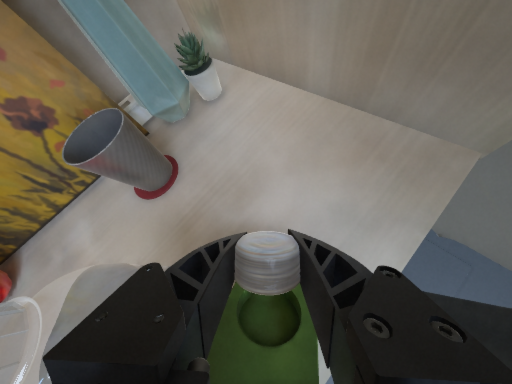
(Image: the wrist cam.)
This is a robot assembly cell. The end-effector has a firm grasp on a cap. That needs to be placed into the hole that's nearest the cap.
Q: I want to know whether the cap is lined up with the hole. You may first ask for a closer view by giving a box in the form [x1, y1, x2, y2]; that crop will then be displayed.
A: [180, 214, 350, 384]
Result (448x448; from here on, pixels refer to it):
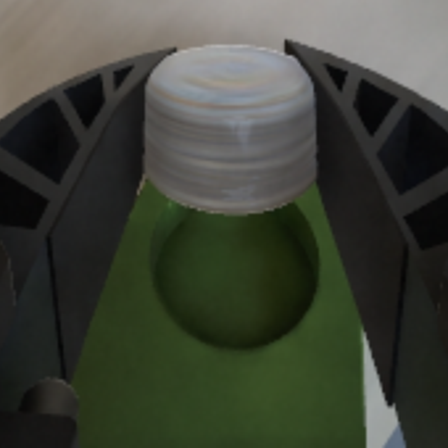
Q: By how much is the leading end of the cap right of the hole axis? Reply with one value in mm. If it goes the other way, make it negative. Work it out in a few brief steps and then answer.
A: Leading end at [230, 155], hole at [233, 247]
Gap along the axis ≈ 33.3 mm
Pushed straight in, it lands at [231, 249]
Its miss has a component of 1.8 px left
Scale that way ≈ 3.8 px/mm
Offset = 1.8 / 3.8 = 0.5 mm
=> -0.5
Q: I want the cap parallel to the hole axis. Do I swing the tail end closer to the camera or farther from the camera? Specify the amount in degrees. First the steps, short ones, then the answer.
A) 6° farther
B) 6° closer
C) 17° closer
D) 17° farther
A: If it were straight, the cap would be seen about 42° from end-on
It's seen about 59° from end-on
Its tail end leans 59 - 42 = 17° farther from the camera, so its leading end points closer to the camera
=> C
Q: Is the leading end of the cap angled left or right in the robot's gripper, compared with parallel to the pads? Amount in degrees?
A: 0°
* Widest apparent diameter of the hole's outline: 178 px
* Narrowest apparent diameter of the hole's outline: 168 px
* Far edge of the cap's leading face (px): [229, 114]
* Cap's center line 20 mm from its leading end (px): [229, 72]
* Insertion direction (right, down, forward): [0.04, 0.92, 0.38]
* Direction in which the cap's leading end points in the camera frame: [0.02, 1.00, 0.09]
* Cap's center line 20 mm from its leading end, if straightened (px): [229, 87]
